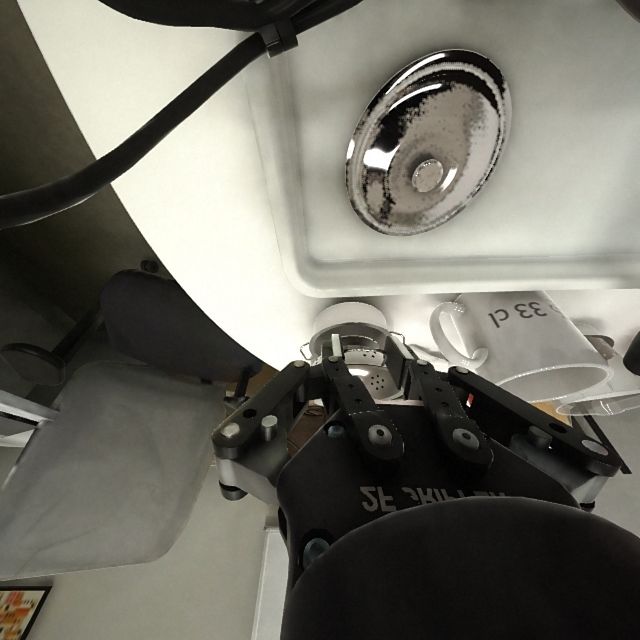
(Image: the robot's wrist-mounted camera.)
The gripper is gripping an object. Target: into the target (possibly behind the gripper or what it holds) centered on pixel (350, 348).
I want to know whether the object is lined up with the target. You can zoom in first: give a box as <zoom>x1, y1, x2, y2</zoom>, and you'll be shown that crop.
<zoom>250, 250, 400, 400</zoom>
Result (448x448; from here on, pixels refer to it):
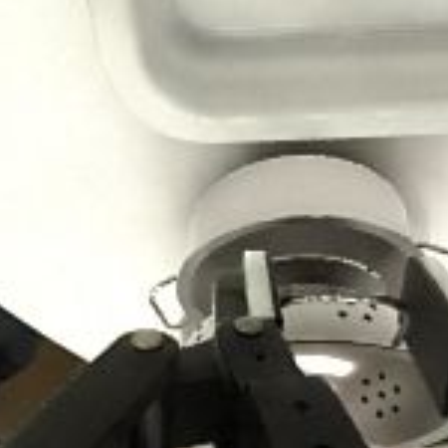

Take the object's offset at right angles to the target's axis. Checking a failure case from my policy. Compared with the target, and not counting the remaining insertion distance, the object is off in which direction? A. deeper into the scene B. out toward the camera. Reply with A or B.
B
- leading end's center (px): x=302, y=299
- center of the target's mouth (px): x=301, y=294
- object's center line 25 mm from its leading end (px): x=306, y=367
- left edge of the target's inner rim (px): x=188, y=300
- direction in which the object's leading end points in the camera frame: [0.04, -0.80, 0.60]
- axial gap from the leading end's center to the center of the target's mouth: 19.2 mm
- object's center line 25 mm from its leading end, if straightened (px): x=307, y=366
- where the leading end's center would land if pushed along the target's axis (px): x=299, y=253
